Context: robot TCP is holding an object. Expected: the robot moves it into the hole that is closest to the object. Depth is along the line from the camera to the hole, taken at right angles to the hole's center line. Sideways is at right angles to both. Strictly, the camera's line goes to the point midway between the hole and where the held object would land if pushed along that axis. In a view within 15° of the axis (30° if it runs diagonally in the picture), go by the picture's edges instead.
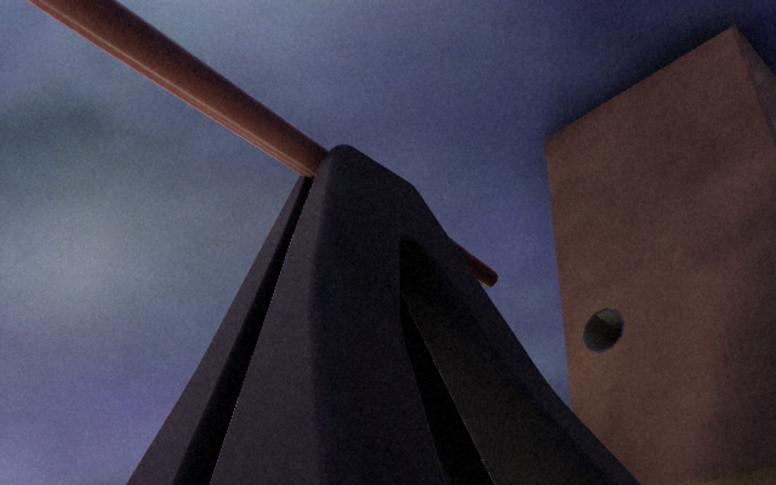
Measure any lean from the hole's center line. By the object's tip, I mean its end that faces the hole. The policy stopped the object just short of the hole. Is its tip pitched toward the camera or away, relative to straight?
Its tip is pitched away from the camera.
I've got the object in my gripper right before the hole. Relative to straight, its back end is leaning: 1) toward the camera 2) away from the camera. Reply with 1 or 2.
1
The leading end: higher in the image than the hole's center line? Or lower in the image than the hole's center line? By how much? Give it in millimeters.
lower, 3.7 mm
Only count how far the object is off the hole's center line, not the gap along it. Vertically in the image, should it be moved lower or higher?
Higher
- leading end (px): (490, 279)
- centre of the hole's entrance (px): (603, 330)
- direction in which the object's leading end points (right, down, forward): [0.69, 0.44, 0.57]
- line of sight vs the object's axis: 47°
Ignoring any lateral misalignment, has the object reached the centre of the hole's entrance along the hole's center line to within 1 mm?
no
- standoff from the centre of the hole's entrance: 26.3 mm
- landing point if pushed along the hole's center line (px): (590, 347)
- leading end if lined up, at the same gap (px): (505, 260)
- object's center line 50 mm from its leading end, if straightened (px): (215, 92)
